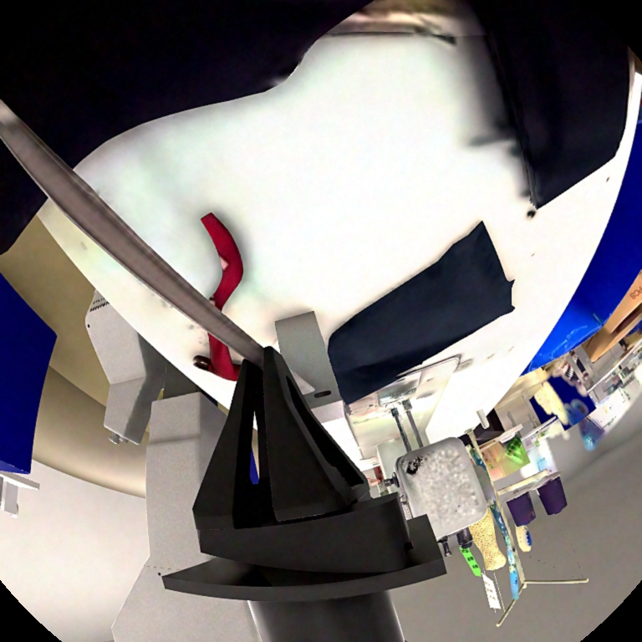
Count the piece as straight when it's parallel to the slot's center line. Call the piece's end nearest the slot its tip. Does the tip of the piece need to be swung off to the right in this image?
No.
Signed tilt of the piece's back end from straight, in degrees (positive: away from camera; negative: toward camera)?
-8°
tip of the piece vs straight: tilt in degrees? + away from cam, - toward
+8°
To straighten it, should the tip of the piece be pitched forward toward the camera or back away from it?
The tip should be pitched forward toward the camera.
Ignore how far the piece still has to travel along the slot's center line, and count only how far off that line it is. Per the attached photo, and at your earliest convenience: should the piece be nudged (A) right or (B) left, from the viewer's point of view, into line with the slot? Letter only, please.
A
